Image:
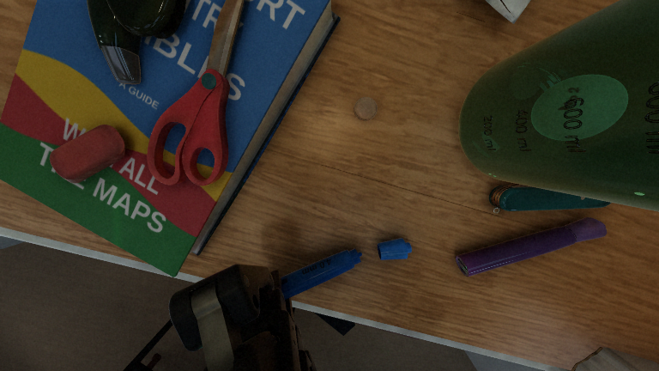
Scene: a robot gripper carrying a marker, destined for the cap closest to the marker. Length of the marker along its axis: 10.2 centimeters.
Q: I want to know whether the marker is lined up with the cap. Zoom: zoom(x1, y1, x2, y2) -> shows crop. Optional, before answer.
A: zoom(290, 200, 390, 300)
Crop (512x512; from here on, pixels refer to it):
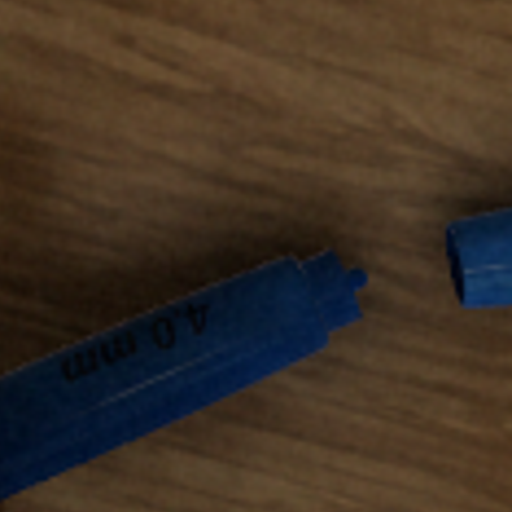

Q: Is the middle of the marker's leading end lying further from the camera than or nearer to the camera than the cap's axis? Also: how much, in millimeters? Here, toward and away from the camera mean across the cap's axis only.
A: Can't tell exactly from this view: somewhere between 9 mm nearer and 12 mm further. I'd look again from closer, or from another side.

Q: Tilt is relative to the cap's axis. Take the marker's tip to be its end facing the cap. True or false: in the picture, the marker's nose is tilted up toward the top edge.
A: True

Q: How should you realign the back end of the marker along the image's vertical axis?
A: Tilt it up
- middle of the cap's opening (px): [454, 264]
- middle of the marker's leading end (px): [366, 273]
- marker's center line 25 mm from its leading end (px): [233, 333]
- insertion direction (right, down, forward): [0.99, -0.15, -0.03]
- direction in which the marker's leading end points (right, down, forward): [0.92, -0.38, 0.07]
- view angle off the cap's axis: 81 degrees

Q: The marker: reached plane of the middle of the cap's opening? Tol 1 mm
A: no
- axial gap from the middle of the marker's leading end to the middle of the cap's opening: 15 mm
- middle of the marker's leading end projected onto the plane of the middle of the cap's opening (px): [455, 261]
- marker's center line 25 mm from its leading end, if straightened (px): [223, 293]
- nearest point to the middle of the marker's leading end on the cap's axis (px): [366, 276]
